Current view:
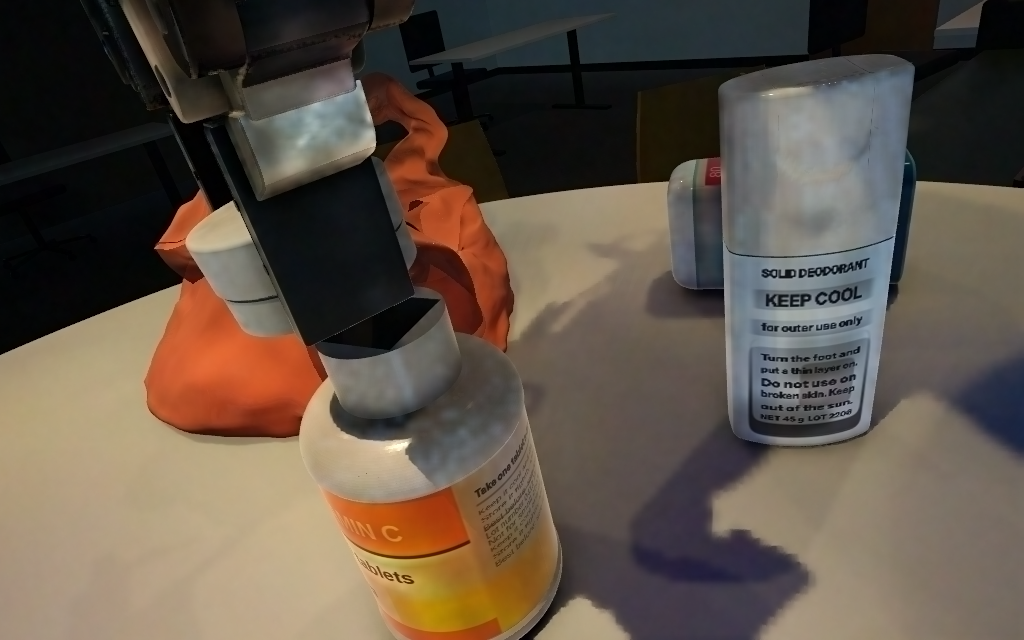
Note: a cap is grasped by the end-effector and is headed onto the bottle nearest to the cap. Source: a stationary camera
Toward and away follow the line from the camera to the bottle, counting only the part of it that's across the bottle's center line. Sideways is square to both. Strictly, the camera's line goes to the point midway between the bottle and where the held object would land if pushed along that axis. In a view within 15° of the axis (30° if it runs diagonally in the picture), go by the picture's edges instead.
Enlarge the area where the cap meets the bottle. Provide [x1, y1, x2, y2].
[190, 140, 510, 460]
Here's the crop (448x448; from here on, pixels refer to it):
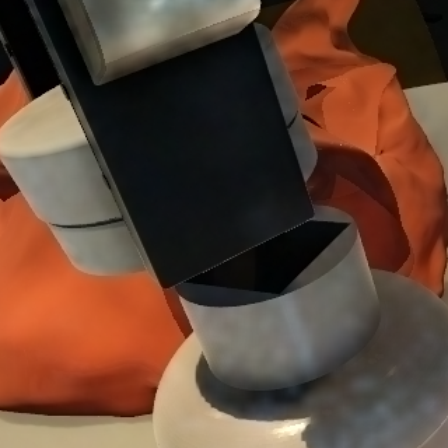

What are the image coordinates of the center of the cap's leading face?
[194, 198]

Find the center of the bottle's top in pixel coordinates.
[266, 251]

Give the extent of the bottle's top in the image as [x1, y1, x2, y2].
[172, 205, 357, 307]

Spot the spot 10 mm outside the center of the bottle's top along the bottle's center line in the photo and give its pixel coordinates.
[247, 199]

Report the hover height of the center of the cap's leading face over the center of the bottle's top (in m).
0.0160

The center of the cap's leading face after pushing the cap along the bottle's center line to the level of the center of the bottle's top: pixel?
[230, 287]

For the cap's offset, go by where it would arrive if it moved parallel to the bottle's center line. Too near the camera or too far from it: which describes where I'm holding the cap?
Too near the camera.

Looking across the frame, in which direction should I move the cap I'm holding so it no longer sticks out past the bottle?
To the right.

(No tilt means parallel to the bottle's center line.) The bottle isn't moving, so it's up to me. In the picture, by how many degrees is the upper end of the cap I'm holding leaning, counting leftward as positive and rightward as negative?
5.4°

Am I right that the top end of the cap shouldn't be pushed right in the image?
No
